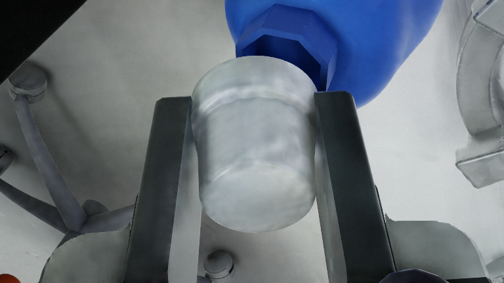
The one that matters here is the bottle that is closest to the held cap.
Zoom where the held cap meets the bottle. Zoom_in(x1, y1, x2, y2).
zoom_in(80, 0, 350, 270)
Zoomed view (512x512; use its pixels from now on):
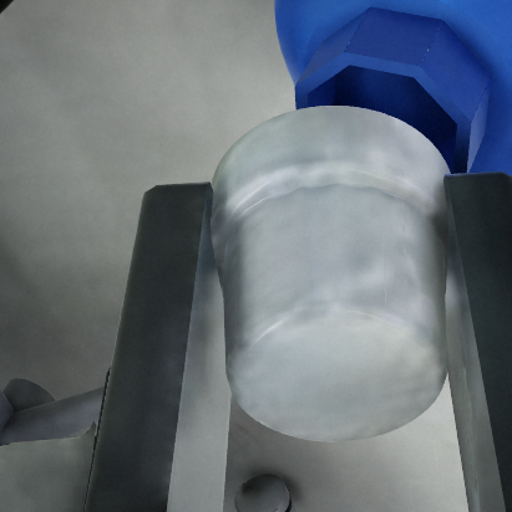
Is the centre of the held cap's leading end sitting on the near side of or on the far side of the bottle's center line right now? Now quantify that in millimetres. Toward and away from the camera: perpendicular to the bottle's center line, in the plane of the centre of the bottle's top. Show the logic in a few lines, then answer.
Leading end at (331, 199), bottle at (379, 133)
Gap along the axis ≈ 6.3 mm
Pushed straight on, it lands at (352, 161)
Its miss has a component of 37.5 px to the far side
Scale that way ≈ 6.98 px/mm
Offset = 37.5 / 6.98 = 5.4 mm
Final answer: Far side, 5.4 mm
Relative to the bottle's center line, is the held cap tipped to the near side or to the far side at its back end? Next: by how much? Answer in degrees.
Near side, 8 degrees
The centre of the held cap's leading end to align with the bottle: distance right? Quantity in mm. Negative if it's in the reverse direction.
1.2
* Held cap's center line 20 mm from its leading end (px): (337, 352)
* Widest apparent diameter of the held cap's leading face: 244 px
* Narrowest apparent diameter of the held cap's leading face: 178 px
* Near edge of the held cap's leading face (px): (373, 106)
